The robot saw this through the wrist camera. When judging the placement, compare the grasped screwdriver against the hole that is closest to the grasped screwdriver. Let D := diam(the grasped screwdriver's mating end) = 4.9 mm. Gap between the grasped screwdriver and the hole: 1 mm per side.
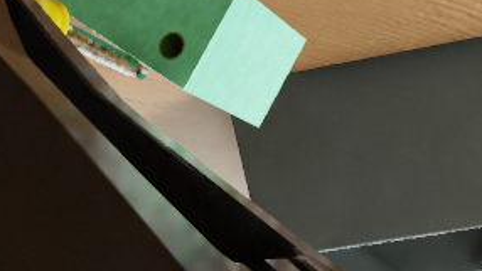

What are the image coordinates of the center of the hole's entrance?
(171, 45)
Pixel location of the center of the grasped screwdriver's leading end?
(146, 74)
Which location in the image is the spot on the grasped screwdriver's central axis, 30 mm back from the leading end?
(90, 46)
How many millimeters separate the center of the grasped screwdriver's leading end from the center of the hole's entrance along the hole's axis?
2 mm
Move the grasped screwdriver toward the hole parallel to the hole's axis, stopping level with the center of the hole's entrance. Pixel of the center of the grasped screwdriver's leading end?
(149, 76)
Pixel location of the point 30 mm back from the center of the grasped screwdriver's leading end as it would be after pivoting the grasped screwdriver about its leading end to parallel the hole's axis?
(78, 41)
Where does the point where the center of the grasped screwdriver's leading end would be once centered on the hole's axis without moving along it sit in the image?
(168, 43)
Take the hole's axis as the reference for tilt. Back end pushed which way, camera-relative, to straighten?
Away from the camera.
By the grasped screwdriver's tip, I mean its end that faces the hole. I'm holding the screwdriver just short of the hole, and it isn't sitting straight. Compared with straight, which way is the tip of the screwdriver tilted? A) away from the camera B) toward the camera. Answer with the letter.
A
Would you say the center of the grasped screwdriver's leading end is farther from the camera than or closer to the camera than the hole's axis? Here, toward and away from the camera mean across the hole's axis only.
Farther
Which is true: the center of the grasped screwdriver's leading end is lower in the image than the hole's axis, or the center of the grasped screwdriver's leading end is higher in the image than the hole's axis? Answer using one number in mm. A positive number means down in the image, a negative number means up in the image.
10
